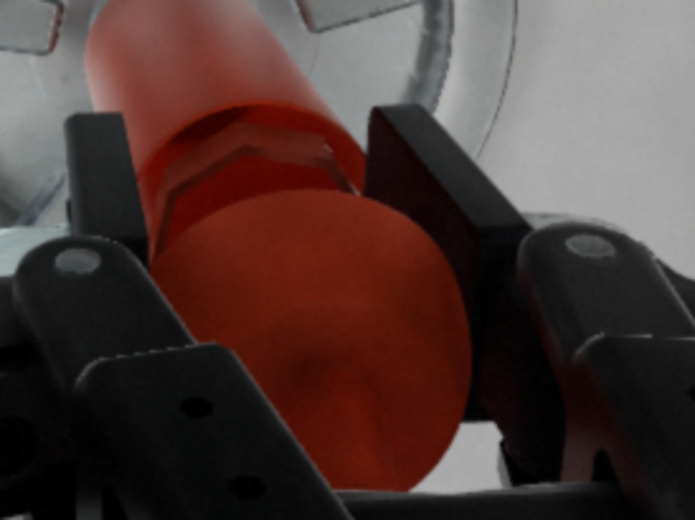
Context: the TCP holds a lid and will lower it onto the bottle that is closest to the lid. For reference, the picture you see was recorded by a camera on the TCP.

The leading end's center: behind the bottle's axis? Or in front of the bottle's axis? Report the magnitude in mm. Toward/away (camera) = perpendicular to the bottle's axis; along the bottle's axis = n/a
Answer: 6 mm in front

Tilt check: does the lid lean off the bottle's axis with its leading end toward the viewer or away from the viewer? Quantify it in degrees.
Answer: 7 degrees toward
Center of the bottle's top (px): x=264, y=250
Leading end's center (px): x=291, y=333
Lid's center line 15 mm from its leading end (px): x=324, y=433
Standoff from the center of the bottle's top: 30 mm
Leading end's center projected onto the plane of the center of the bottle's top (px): x=250, y=207
